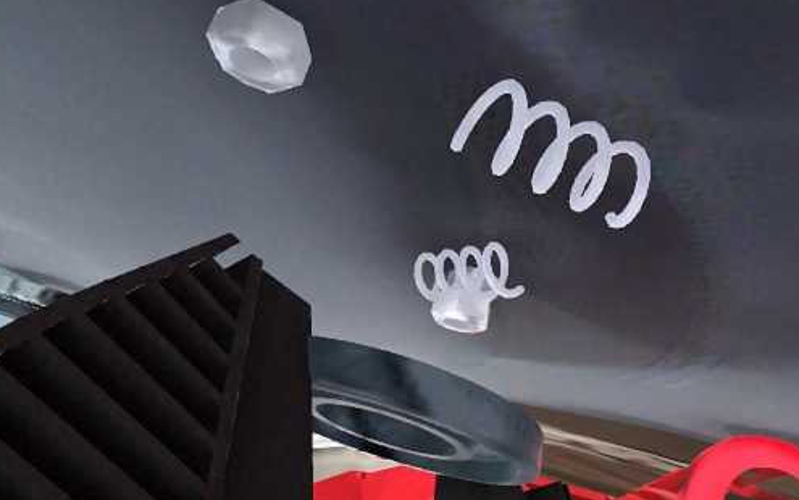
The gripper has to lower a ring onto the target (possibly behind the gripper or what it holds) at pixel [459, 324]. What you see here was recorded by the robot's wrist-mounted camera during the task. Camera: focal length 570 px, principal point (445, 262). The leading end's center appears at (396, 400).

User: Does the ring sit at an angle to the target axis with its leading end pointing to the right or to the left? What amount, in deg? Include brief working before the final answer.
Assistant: Leading end at (396, 400)
10 mm back along its center line: (375, 463)
If it were straight, that would be at (379, 465)
The difference has a component of 4.0 px to the left
At about 6.62 px/mm, that's 4.0 / 6.62 = 0.6 mm
Its tail end leans asin(0.6 / 10) = 3° that way, so its leading end points to the right
Answer: 3 degrees right
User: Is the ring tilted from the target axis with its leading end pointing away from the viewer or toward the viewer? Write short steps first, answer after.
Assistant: If it were straight, the ring would be seen about 82° from end-on
It's seen about 77° from end-on
Its tail end leans 82 - 77 = 5° toward the viewer, so its leading end points away from the viewer
Answer: Away
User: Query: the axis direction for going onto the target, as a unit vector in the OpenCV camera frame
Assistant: [0.22, -0.90, 0.38]
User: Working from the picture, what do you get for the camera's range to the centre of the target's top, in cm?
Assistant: 9.7 cm
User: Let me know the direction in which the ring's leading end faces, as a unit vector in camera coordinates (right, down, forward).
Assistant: [0.27, -0.85, 0.46]
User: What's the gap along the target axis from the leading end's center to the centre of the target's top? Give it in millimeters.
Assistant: 14.7 mm
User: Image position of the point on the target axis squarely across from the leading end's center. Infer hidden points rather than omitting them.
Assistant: (440, 411)
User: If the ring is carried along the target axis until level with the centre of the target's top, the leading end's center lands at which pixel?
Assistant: (418, 313)
